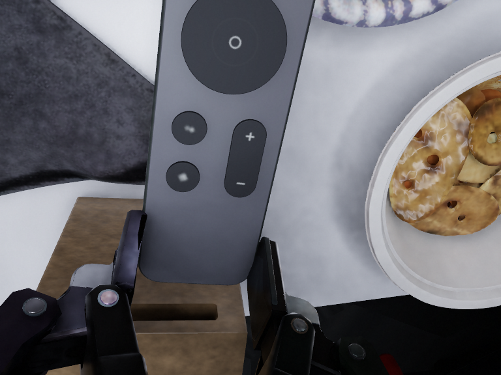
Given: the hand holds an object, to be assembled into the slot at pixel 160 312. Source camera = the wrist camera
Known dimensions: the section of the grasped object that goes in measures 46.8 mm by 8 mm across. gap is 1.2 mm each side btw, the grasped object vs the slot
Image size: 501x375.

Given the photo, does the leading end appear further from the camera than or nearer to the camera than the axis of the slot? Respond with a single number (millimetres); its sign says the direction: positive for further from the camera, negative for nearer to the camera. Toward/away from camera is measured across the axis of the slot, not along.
0.4
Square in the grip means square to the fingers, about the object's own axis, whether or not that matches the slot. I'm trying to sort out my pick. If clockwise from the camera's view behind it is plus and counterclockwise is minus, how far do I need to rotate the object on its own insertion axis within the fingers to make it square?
2°
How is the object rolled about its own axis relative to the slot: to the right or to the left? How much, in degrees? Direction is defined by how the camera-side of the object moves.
Right, 1°
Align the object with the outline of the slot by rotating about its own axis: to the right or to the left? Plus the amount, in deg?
Left, 1°
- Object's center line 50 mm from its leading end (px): (210, 172)
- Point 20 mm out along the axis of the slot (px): (160, 274)
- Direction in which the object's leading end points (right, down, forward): [-0.18, 0.88, 0.44]
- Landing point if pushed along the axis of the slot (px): (191, 311)
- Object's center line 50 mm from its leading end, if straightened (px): (199, 171)
